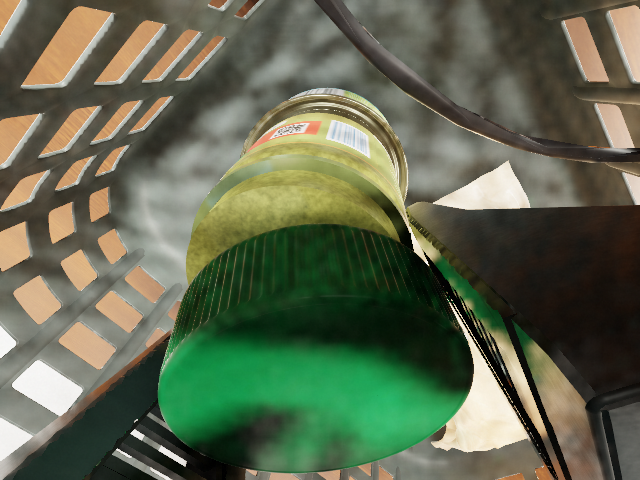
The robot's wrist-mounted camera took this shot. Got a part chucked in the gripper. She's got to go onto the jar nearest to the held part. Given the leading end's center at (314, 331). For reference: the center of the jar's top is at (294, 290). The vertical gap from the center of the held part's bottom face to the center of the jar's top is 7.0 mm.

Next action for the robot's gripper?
Swing the part's rear end 11° to the left and 4° nearer to the camera, pivoting on its leading end. Shift the part 0.0072 m to the left and 0.0062 m nearer to the camera. Then push it straight on.

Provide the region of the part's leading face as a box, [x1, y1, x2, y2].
[178, 223, 441, 402]

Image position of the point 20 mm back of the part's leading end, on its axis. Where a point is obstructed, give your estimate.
(321, 407)

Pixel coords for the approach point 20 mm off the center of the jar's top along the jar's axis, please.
(279, 348)

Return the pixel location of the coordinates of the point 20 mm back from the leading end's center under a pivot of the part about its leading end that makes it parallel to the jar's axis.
(304, 402)

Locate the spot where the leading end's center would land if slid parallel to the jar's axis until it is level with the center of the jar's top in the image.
(316, 312)

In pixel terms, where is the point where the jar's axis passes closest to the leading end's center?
(289, 308)

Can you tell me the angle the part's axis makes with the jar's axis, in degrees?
11°
